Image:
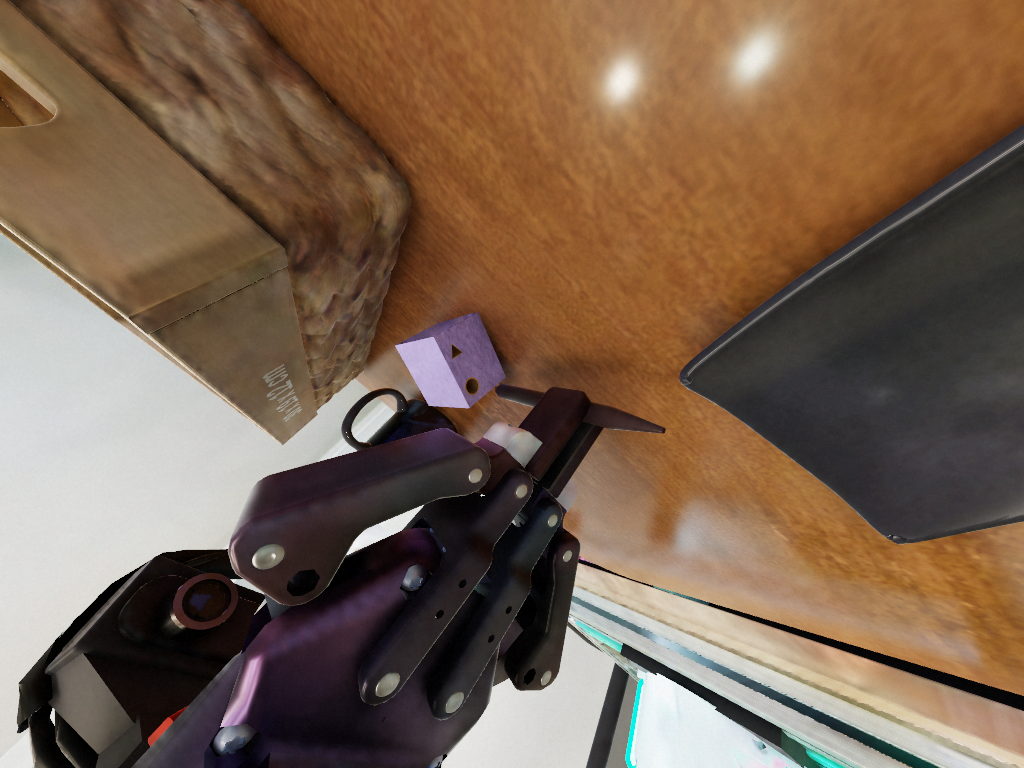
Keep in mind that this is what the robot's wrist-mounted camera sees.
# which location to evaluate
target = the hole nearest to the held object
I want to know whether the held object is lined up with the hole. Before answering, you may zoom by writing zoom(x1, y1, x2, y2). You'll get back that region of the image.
zoom(450, 320, 570, 440)
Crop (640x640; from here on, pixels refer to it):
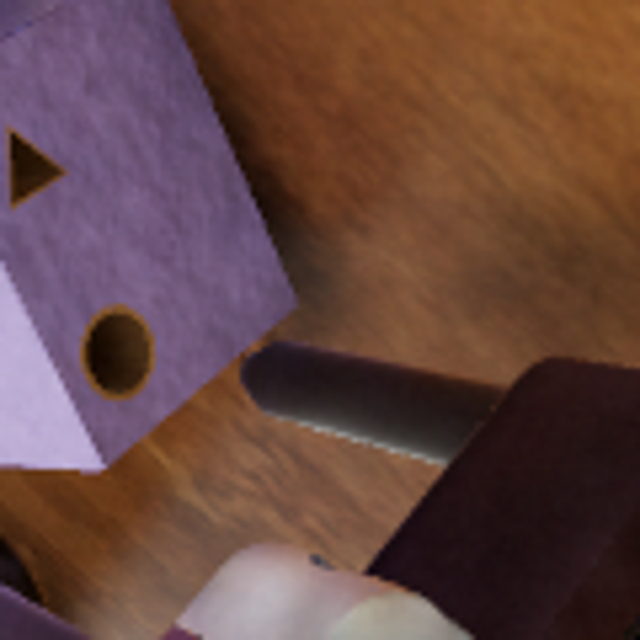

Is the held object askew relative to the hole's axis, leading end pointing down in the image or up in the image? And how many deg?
Up, 7 degrees

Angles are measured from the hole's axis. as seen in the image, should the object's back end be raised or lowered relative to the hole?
it should be raised.

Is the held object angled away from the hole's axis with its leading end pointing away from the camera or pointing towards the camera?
Away

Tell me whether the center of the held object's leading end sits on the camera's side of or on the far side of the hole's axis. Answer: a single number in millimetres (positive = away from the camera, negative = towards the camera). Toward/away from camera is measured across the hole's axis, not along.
7

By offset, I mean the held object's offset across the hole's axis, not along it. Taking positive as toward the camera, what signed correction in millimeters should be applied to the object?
+7 mm

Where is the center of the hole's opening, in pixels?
(118, 353)

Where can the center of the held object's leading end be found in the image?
(259, 373)

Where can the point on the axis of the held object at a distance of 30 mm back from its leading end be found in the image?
(419, 412)

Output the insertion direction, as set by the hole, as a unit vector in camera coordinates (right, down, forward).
[-0.73, 0.02, 0.69]

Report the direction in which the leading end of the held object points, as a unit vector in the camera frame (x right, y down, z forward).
[-0.55, -0.11, 0.83]

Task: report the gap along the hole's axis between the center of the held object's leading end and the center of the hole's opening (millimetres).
17 mm

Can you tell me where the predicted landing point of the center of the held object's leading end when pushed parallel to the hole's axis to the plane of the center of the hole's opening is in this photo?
(162, 373)

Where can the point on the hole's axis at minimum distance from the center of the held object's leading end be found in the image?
(216, 351)

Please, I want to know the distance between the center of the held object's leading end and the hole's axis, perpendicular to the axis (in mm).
7 mm
